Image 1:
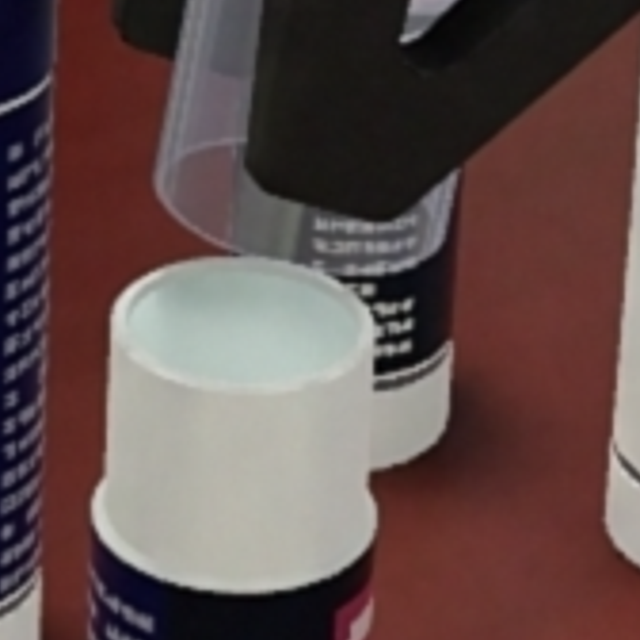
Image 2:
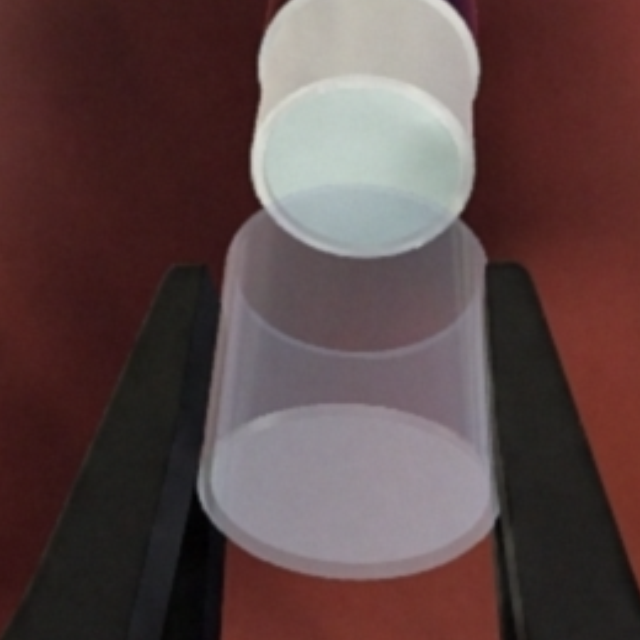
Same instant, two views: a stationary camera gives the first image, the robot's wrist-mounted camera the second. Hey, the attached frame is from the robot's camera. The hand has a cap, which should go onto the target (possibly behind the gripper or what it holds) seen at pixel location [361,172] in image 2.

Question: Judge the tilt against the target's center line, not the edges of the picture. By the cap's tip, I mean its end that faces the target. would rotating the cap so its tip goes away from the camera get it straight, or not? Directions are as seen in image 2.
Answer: yes
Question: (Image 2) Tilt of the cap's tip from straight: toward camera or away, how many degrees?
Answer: Toward, 8.7°
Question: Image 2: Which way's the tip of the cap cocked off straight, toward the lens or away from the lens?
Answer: Toward
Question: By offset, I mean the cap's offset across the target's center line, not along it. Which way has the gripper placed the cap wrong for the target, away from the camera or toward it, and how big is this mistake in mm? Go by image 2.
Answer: Away from the camera, 5 mm.
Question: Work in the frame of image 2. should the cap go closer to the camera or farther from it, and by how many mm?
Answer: closer to the camera, 5 mm
